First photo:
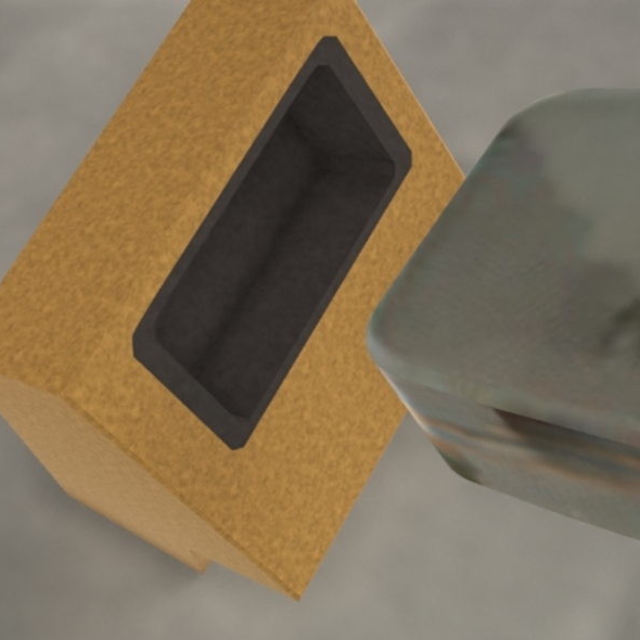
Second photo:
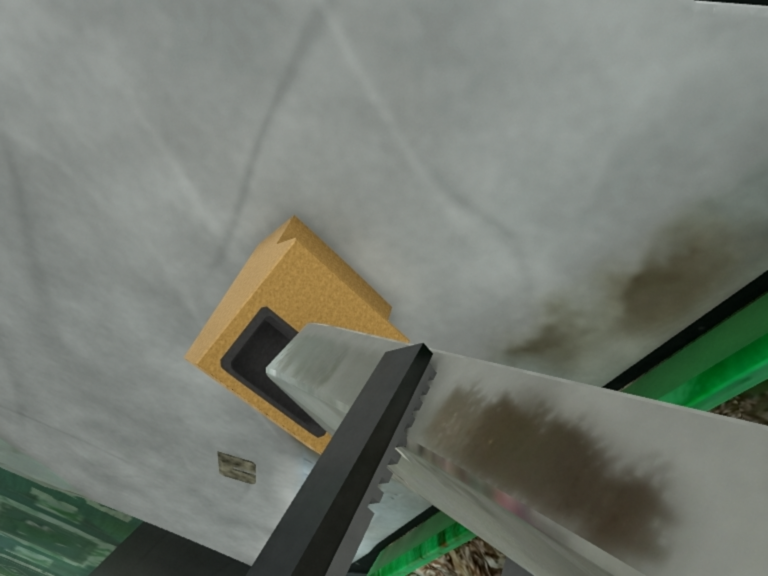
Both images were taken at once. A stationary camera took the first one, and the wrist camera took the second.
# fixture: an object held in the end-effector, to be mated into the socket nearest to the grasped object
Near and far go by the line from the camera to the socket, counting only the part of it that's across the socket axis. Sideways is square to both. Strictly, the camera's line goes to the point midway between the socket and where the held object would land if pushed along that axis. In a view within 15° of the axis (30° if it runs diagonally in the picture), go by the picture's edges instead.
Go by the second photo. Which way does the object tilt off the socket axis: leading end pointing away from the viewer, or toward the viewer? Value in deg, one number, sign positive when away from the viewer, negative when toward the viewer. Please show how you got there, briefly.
If it were straight, the object would be seen about 25° from end-on
It's seen about 24° from end-on
Its rear end leans 25 - 24 = 1° toward the viewer, so its leading end points away from the viewer
Final answer: 1
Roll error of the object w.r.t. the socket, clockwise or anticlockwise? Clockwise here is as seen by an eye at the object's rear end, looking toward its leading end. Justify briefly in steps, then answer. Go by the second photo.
Across its leading end, its midline runs from (301, 408) to (343, 359)
Matched to the socket, that would run from (303, 409) to (341, 357)
So it's rolled about 6° clockwise
Final answer: Clockwise
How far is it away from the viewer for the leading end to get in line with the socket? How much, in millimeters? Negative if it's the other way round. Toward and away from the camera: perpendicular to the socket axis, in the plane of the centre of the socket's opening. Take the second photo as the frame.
0.2
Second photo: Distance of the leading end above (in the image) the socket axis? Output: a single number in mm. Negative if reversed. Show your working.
Leading end at (322, 383), socket at (293, 374)
Gap along the axis ≈ 34.8 mm
Pushed straight in, it lands at (292, 374)
Its miss has a component of 0.3 px toward the bottom of the picture
Scale that way ≈ 2.22 px/mm
Offset = 0.3 / 2.22 = 0.1 mm
Final answer: -0.1
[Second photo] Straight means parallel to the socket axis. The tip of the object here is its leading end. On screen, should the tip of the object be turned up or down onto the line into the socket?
down
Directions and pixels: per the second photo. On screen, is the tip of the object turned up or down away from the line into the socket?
up
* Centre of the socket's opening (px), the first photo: (282, 244)
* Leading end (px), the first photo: (471, 275)
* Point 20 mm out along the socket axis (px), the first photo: (383, 262)
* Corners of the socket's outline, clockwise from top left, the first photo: (322, 54), (399, 169), (244, 427), (146, 331)
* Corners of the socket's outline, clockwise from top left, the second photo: (268, 313), (351, 380), (316, 431), (227, 366)
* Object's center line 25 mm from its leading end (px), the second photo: (347, 396)
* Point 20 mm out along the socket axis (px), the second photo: (309, 378)
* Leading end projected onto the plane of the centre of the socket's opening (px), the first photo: (282, 242)
